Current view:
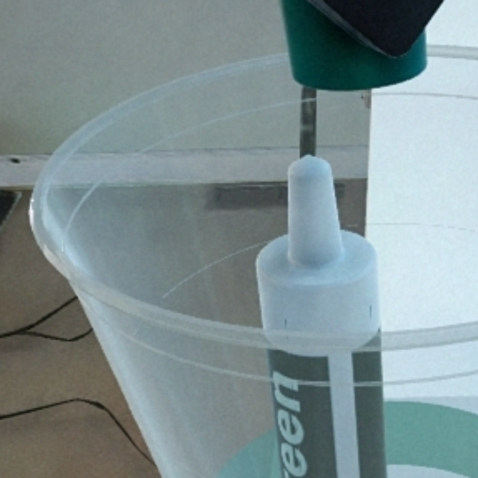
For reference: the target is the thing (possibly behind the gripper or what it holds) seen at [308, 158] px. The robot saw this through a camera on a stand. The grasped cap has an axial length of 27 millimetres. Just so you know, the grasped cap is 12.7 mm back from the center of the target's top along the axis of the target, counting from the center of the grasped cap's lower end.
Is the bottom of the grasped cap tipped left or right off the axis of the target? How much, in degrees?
Right, 3 degrees
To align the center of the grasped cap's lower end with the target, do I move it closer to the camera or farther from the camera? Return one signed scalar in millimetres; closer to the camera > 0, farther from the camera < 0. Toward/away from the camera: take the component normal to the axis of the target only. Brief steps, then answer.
Bottom at [359, 73], target at [308, 158]
Gap along the axis ≈ 12.7 mm
Pushed straight on, it lands at [363, 162]
Its miss has a component of 7.7 px closer to the camera
Scale that way ≈ 3.02 px/mm
Offset = 7.7 / 3.02 = 2.5 mm
=> -2.5
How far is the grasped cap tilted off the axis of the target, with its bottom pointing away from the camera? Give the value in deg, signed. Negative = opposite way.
-3
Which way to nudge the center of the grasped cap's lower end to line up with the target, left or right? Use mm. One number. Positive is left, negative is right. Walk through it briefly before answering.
Bottom at [359, 73], target at [308, 158]
Gap along the axis ≈ 12.7 mm
Pushed straight on, it lands at [363, 162]
Its miss has a component of 55.0 px right
Scale that way ≈ 7.2 px/mm
Offset = 55.0 / 7.2 = 7.6 mm
=> 7.6
